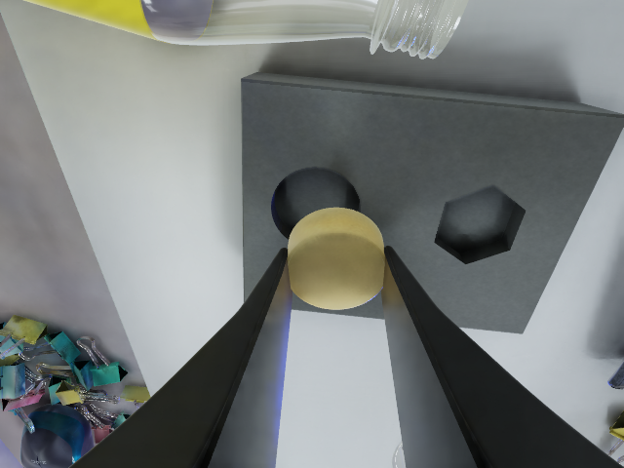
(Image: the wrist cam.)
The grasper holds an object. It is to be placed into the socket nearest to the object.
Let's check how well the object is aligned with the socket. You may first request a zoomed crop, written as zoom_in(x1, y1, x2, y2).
zoom_in(200, 120, 410, 330)
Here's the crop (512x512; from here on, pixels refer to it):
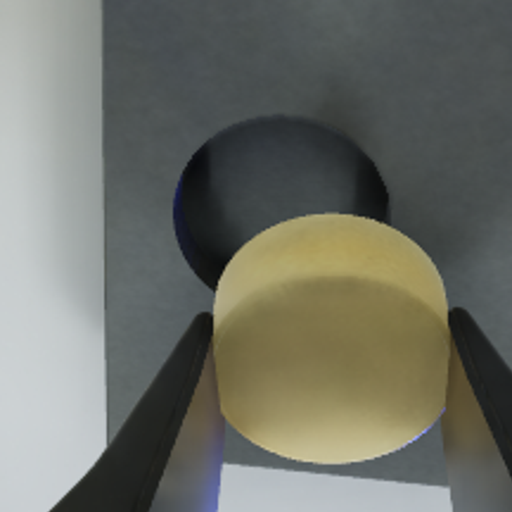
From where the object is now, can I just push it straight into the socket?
Not yet. Swing the object's rear end 7° toward the camera, pivoting on its leading end. Move the object 8.0 mm left and 5.5 mm toward the camera. Then guide it straight in.
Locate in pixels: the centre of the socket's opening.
[281, 221]
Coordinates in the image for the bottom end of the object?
[329, 311]
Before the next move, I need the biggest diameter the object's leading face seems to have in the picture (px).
230 px
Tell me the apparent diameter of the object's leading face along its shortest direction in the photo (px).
183 px
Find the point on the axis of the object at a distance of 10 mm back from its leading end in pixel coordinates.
[330, 358]
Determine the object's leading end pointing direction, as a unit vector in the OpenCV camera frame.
[0.04, -0.58, 0.82]
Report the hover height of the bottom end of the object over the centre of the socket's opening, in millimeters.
16.7 mm
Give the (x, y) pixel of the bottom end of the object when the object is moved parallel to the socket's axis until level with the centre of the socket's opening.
[330, 257]
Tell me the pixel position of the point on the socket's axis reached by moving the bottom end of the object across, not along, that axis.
[274, 272]
